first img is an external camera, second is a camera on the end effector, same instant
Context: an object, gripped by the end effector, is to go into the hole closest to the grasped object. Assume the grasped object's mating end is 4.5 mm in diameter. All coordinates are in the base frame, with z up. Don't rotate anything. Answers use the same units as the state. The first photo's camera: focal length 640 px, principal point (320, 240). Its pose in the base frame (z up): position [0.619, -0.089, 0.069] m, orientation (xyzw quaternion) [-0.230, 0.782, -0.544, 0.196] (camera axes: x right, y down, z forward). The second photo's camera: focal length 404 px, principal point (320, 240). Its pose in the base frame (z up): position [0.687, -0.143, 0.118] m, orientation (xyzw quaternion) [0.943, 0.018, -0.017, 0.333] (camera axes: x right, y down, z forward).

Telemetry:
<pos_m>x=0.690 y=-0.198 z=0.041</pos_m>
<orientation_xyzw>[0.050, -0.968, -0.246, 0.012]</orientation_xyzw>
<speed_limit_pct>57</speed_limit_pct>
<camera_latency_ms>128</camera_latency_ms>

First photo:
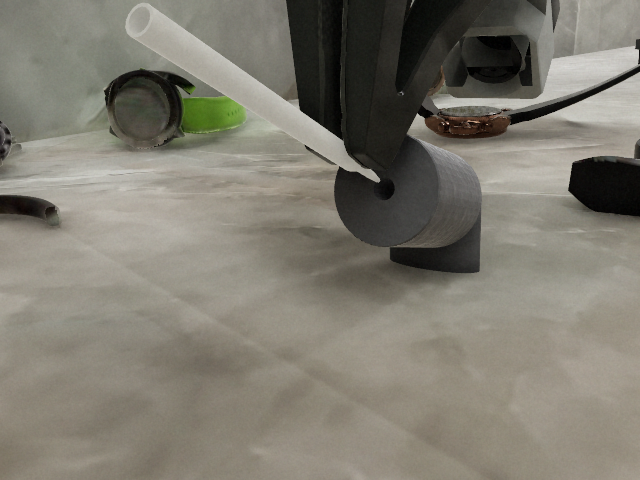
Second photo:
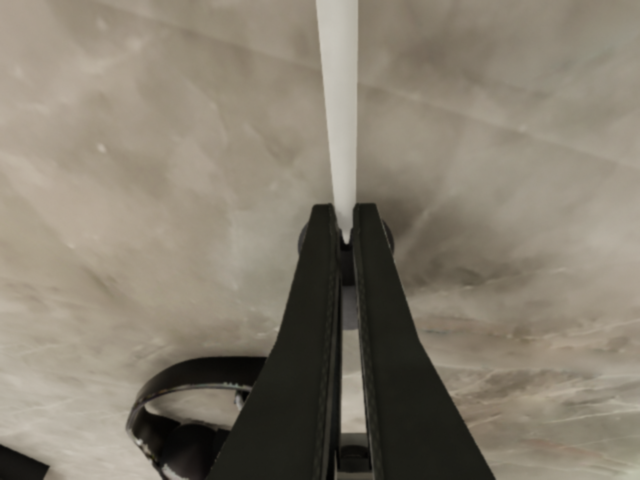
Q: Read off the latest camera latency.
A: 128 ms
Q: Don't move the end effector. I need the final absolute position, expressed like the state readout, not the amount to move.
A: x=0.690 y=-0.198 z=0.041
